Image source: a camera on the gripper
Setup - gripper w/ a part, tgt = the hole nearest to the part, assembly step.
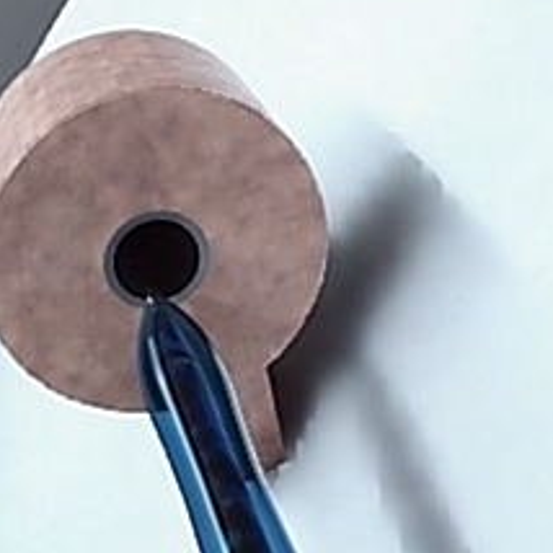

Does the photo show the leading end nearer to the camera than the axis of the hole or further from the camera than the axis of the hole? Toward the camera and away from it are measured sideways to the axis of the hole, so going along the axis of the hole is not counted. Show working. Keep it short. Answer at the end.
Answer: Leading end at [149, 286], hole at [156, 260]
Gap along the axis ≈ 2.0 mm
Pushed straight in, it lands at [147, 279]
Its miss has a component of 14.1 px further from the camera
Scale that way ≈ 7.3 px/mm
Offset = 14.1 / 7.3 = 1.9 mm
=> further

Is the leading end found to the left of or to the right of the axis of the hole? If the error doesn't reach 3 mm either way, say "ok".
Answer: ok

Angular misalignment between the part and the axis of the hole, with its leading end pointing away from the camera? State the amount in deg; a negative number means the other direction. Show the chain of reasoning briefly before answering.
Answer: Leading end at [149, 286]
30 mm back along its center line: [208, 449]
If it were straight, that would be at [195, 410]
The difference has a component of 44.5 px further from the camera
At about 8.17 px/mm, that's 44.5 / 8.17 = 5.4 mm
Its back end leans asin(5.4 / 30) = 10° that way, so its leading end points nearer to the camera
=> -10
